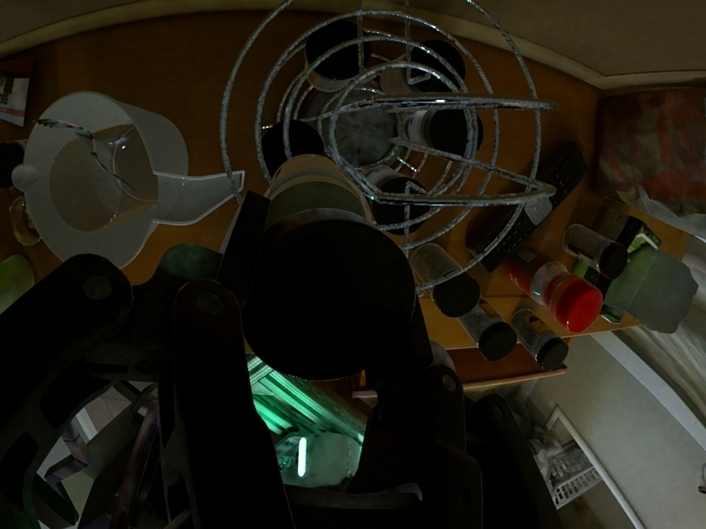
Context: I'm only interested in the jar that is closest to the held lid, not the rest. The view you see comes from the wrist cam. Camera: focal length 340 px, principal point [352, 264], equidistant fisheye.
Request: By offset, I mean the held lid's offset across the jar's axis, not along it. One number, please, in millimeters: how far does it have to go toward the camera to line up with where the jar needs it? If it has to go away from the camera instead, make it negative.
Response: +6 mm
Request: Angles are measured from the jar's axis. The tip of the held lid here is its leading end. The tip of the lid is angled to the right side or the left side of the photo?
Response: It is angled to the left side.
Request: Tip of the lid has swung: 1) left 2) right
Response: 1
